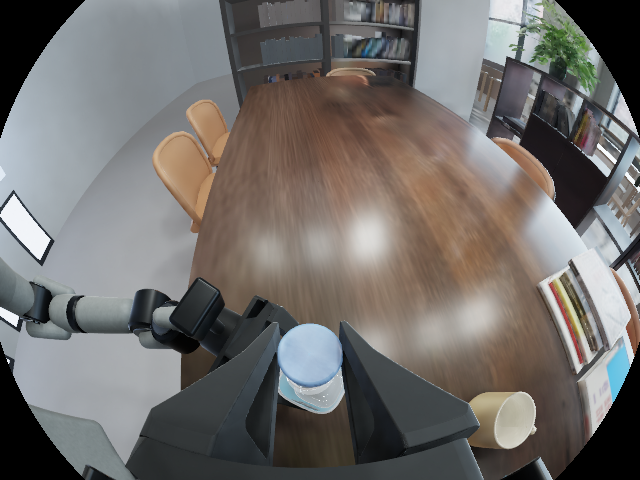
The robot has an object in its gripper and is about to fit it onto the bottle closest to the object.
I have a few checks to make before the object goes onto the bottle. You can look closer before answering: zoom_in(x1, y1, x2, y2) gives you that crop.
zoom_in(250, 300, 370, 420)
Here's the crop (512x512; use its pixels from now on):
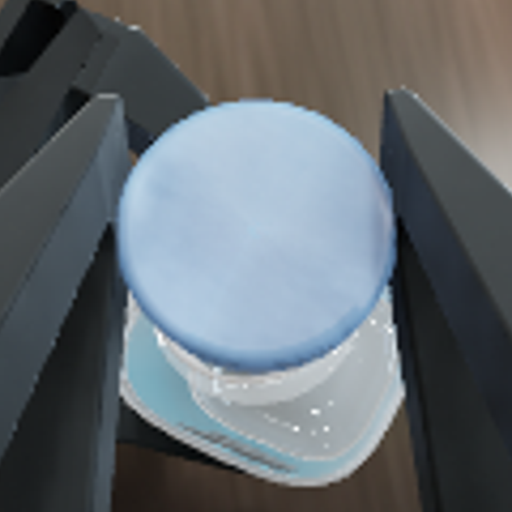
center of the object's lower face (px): (258, 251)
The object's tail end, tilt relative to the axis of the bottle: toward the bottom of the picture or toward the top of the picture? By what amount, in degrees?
0°
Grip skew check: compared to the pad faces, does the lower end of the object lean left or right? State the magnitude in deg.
0°
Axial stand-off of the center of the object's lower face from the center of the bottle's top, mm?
Can't tell exactly when looking along the axis: roughly 13 to 29 mm. A look from the side would settle it.
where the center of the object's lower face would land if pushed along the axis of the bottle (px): (271, 273)
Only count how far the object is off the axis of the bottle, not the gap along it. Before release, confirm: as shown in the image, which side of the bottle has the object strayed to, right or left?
Right
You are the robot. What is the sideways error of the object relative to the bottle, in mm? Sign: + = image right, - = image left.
+4 mm
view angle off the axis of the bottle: 9°
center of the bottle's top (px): (243, 291)
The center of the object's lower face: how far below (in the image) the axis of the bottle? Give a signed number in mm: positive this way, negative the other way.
-3
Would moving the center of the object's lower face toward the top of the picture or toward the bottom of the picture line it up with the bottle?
down
